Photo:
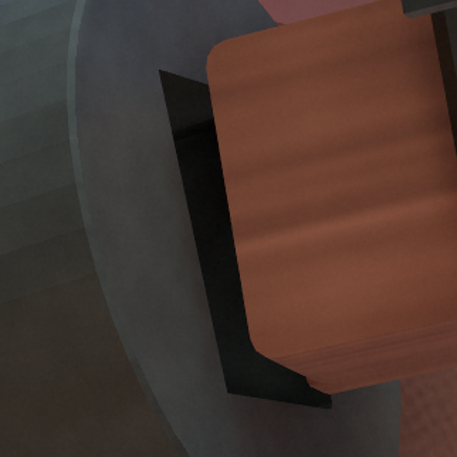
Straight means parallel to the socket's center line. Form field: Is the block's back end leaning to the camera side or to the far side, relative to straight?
The back end leans 8.0° to the far side.

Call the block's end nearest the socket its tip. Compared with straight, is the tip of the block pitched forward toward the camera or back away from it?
The tip is pitched forward toward the camera.

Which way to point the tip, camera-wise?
Away from the camera.

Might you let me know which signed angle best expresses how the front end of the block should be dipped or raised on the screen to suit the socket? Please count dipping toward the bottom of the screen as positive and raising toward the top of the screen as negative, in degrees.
+4.5°

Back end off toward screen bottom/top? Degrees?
Toward screen bottom, 4.5°

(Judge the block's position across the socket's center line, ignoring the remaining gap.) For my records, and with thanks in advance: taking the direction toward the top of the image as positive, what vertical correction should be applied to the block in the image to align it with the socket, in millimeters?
-1.5 mm

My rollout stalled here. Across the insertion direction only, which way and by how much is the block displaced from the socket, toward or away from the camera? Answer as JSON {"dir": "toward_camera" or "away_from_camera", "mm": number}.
{"dir": "toward_camera", "mm": 4.2}
